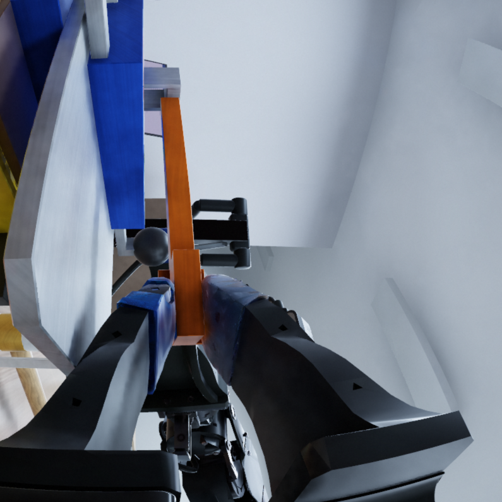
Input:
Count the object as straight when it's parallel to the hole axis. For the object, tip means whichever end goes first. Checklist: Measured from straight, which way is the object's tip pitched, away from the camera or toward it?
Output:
The tip is pitched 8° toward the camera.
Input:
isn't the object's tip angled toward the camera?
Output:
yes
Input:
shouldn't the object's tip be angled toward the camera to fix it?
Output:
no
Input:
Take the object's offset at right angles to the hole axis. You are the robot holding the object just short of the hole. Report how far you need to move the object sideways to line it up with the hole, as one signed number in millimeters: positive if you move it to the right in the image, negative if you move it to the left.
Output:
-7.3 mm
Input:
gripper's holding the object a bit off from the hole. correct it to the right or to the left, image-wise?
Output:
to the left
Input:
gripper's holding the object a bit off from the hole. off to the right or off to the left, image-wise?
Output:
to the right
